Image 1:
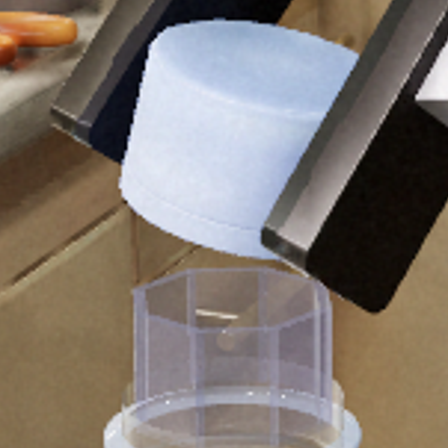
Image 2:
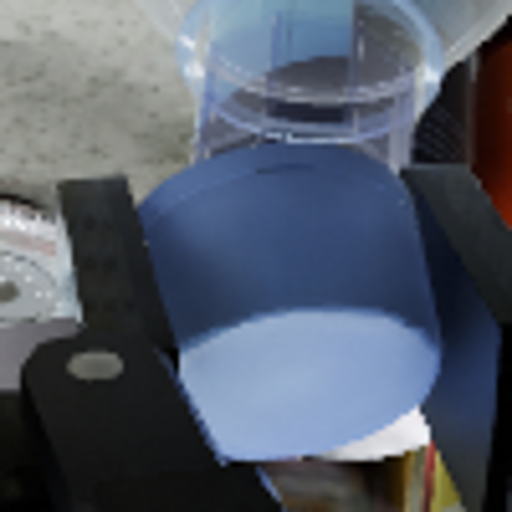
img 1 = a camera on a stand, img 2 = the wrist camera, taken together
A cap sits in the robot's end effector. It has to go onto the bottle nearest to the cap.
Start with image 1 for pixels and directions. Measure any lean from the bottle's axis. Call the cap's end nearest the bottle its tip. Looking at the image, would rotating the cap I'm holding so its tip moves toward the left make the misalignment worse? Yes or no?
Yes

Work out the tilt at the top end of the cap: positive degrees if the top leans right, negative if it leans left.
+12°

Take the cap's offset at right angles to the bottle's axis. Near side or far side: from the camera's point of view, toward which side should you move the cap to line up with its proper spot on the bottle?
Near side

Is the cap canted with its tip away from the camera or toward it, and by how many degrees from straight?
Tip away from the camera, 6°

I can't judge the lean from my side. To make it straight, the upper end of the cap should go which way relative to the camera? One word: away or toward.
away

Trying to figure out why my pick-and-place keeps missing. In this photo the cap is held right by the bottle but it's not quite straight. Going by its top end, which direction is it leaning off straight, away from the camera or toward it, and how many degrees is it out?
Toward the camera, 6°

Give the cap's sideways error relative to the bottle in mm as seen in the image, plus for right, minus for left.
+2 mm

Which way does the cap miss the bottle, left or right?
right
